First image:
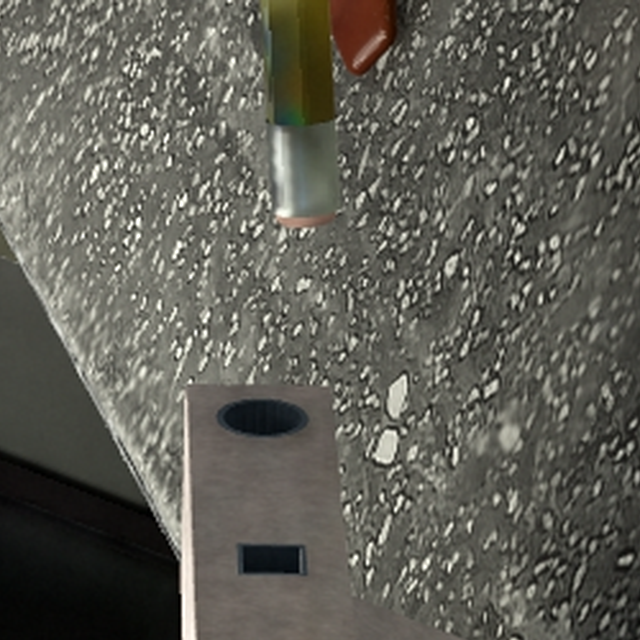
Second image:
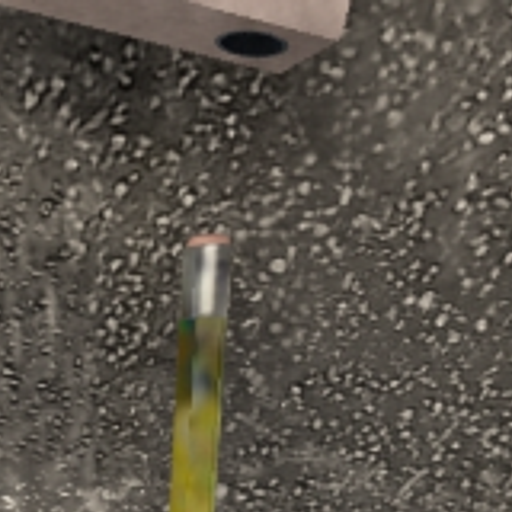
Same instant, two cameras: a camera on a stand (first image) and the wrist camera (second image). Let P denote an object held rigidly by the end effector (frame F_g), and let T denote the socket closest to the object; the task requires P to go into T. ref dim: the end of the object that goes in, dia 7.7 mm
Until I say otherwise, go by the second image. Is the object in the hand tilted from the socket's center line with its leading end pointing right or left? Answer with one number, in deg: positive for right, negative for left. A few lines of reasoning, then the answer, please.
Leading end at [206, 236]
30 mm back along its center line: [193, 442]
If it were straight, that would be at [161, 439]
The difference has a component of 31.8 px right
At about 5.95 px/mm, that's 31.8 / 5.95 = 5.3 mm
Its rear end leans asin(5.3 / 30) = 10° that way, so its leading end points left
Answer: -10

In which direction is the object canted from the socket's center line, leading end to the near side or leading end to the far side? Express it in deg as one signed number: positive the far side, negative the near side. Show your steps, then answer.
If it were straight, the object would be seen about 82° from end-on
It's seen about 81° from end-on
Its rear end leans 82 - 81 = 1° to the near side, so its leading end points to the far side
Answer: 1

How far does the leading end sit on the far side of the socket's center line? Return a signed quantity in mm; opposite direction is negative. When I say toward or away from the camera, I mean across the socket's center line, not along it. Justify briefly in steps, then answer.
The second image: leading end at [206, 236], socket at [251, 44]
The first image: leading end at [307, 223], socket at [262, 418]
Let g be the gap along the axis, d the offset away from the second image's camera, and s the offset to the right in the second image
s ≈ -0.4 mm
In the second image it looks 23.0 mm out along the axis: 0.96 g + 0.28 d = 23.0
In the first image it looks 4.2 mm across the axis (right is positive): 0.91 d - 0.42 s = 4.2
Solving: g = 22.7 mm, d = 4.4 mm
Answer: 4.4
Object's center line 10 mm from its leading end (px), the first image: [302, 132]
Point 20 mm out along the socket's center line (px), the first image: [267, 250]
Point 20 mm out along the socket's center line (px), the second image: [214, 211]
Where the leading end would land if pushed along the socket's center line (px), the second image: [246, 55]
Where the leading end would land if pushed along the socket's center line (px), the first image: [300, 413]

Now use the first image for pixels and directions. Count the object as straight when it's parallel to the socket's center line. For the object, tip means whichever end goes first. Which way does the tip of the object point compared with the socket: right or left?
Right

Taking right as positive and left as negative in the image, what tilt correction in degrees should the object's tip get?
-5°
